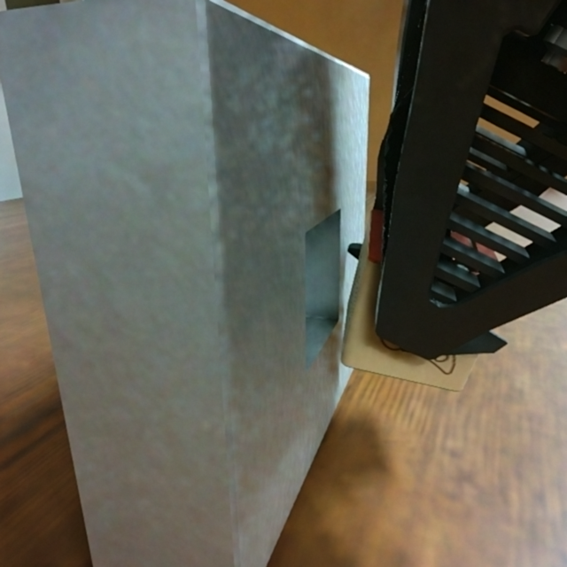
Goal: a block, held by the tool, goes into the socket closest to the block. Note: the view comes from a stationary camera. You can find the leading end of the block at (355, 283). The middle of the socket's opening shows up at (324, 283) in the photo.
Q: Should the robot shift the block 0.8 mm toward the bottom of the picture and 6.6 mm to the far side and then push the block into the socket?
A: Not yet. That move goes the wrong way. Swing the block's back end 7 degrees toward the top of the picture and 14 degrees to the near side, pivoting on its leading end. Twist it 11 degrees clockwise, as seen from its back end. Move the block 0.8 mm toward the bottom of the picture and 6.6 mm to the near side. Then push it straight in.
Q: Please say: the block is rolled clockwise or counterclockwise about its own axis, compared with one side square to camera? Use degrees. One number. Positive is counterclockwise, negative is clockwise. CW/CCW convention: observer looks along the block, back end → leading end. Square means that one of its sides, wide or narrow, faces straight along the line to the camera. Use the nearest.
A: 30
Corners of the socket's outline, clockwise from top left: (305, 232), (340, 207), (338, 320), (305, 373)
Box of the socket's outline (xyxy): [305, 207, 340, 373]
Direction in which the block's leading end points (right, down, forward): [-0.97, -0.21, 0.09]
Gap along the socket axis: 6.3 mm
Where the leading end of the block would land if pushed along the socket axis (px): (331, 281)
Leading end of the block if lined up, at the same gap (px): (350, 286)
